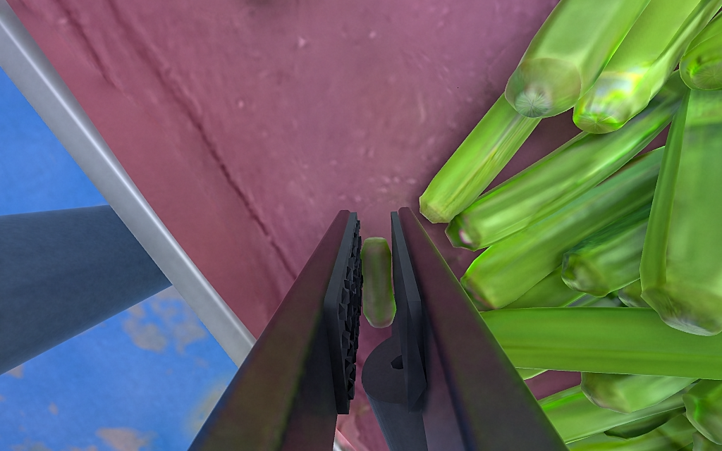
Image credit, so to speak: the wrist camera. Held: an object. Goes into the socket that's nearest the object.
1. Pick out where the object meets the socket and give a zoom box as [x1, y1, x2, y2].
[300, 200, 510, 410]
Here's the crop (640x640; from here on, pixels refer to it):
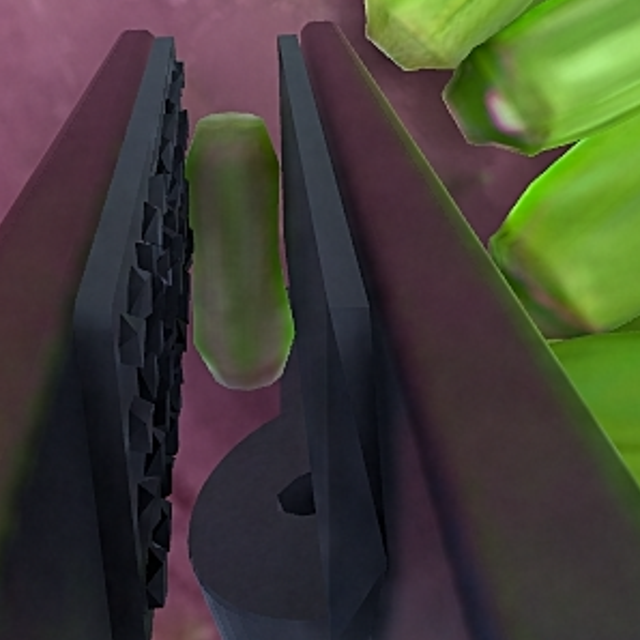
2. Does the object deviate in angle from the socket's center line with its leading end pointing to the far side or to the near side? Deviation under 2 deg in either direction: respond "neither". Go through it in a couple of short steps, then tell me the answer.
If it were straight, the object would be seen about 62° from end-on
It's seen about 52° from end-on
Its tail end leans 62 - 52 = 10° to the near side, so its leading end points to the far side
Answer: Far side
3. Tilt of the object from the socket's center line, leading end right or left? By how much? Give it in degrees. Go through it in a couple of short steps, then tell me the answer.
Leading end at (248,372)
30 mm back along its center line: (219,137)
If it were straight, that would be at (156,138)
The difference has a component of 58.8 px right
At about 9.21 px/mm, that's 58.8 / 9.21 = 6.4 mm
Its tail end leans asin(6.4 / 30) = 12° that way, so its leading end points left
Answer: Left, 12 deg
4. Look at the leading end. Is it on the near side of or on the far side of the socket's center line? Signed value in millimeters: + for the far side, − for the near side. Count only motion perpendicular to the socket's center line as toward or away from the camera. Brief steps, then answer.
Leading end at (248,372), socket at (335,485)
Gap along the axis ≈ 13.5 mm
Pushed straight in, it lands at (287,472)
Its miss has a component of 30.2 px to the far side
Scale that way ≈ 5.54 px/mm
Offset = 30.2 / 5.54 = 5.5 mm
Answer: 5.5
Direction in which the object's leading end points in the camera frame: [0.13, 0.94, 0.31]
